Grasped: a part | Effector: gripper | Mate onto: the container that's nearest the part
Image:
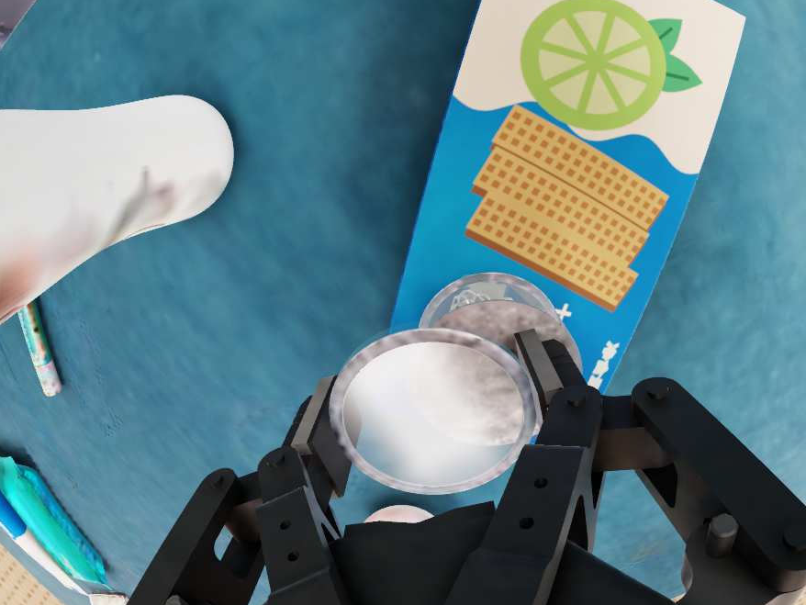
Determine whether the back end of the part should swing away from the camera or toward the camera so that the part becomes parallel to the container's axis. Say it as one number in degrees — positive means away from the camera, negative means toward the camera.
1
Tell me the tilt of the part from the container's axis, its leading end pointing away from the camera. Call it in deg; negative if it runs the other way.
1
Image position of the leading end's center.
(433, 411)
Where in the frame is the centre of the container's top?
(495, 380)
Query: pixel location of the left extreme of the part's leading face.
(335, 413)
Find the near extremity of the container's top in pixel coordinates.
(495, 297)
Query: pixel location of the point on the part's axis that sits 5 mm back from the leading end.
(433, 421)
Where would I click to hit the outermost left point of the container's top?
(406, 382)
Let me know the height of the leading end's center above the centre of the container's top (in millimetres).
15 mm
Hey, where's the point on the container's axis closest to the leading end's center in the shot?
(498, 408)
